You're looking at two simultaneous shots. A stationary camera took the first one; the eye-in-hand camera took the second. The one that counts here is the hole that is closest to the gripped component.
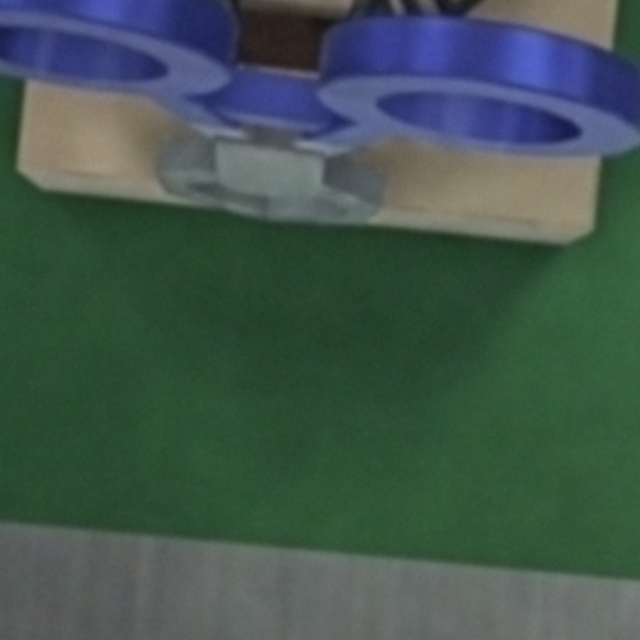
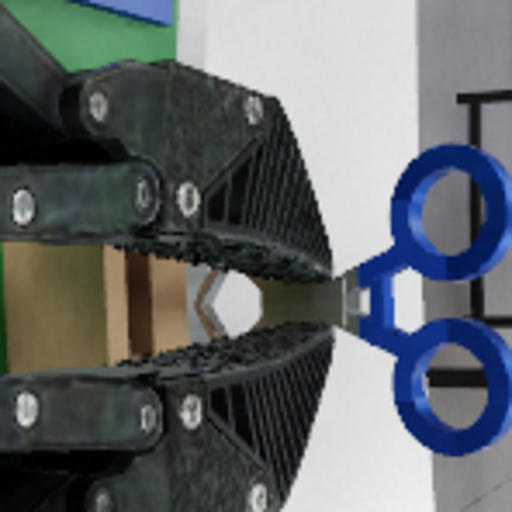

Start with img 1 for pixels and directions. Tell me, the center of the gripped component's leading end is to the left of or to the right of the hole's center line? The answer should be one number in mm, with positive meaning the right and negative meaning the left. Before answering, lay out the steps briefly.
Leading end at (269, 201), hole at (319, 32)
Gap along the axis ≈ 2.7 mm
Pushed straight in, it lands at (269, 203)
Its miss has a component of 50.0 px to the left
Scale that way ≈ 9.53 px/mm
Offset = 50.0 / 9.53 = 5.2 mm
Answer: -5.2

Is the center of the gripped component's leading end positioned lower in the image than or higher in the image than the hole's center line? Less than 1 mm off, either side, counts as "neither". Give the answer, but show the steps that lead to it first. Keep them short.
Leading end at (269, 201), hole at (319, 32)
Gap along the axis ≈ 2.7 mm
Pushed straight in, it lands at (269, 203)
Its miss has a component of 170.9 px toward the bottom of the picture
Scale that way ≈ 9.47 px/mm
Offset = 170.9 / 9.47 = 18.0 mm
Answer: Lower

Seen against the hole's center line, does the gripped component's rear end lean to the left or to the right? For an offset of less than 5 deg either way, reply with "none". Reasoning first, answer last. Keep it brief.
Leading end at (269, 201)
50 mm back along its center line: (274, 103)
If it were straight, that would be at (264, 166)
The difference has a component of 10.1 px to the right
At about 11.45 px/mm, that's 10.1 / 11.45 = 0.9 mm
Its rear end leans asin(0.9 / 50) = 1° that way, so its leading end points to the left
Answer: none

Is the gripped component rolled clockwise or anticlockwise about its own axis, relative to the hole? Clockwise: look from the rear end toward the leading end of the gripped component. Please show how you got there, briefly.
Across its leading end, its midline runs from (241, 197) to (297, 206)
Matched to the hole, that would run from (241, 198) to (297, 204)
So it's rolled about 3° clockwise
Answer: Clockwise

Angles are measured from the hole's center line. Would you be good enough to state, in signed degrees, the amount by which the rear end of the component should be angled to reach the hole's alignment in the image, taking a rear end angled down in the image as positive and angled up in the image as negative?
+6°

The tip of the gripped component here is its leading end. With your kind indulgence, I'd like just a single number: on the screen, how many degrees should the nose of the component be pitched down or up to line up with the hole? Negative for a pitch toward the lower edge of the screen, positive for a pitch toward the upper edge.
+6°
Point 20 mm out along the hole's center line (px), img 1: (321, 9)
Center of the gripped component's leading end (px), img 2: (199, 305)
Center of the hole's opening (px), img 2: (139, 294)
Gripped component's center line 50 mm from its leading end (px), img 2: (373, 301)
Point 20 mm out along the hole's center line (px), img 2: (209, 292)
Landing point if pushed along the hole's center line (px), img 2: (190, 305)
